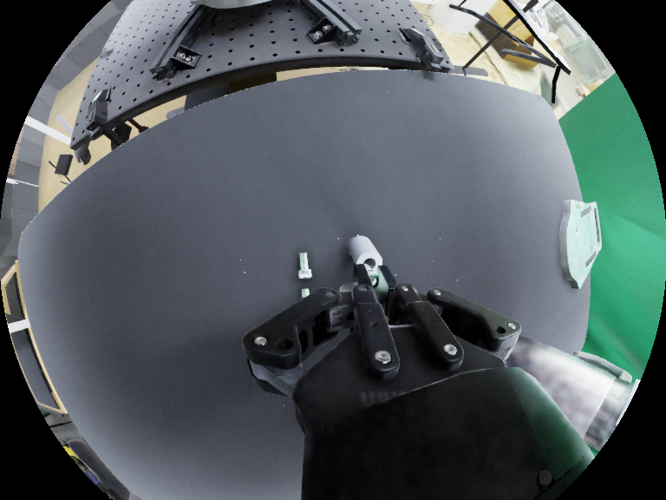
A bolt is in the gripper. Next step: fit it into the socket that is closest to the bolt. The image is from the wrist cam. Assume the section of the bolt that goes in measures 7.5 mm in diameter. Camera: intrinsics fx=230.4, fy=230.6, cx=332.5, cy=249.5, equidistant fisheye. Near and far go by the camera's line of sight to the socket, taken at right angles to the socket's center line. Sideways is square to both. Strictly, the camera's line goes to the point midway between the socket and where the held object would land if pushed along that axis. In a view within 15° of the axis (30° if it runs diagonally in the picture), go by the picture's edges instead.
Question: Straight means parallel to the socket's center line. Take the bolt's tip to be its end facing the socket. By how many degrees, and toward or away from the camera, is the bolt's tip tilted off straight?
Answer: 5 degrees, away from the camera.
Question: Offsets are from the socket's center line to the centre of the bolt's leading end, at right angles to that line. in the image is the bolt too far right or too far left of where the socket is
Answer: too far left
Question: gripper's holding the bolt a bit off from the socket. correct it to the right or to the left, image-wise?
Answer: to the right
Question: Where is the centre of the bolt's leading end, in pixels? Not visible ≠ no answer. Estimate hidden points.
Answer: (364, 268)
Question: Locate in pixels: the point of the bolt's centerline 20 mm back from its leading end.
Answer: (370, 279)
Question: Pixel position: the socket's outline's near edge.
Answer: (367, 258)
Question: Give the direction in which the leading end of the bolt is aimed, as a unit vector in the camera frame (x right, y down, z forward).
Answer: [-0.08, -0.32, 0.94]
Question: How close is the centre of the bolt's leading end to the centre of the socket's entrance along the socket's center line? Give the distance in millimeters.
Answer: 3 mm
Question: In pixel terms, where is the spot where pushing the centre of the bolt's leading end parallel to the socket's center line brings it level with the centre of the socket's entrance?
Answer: (364, 266)
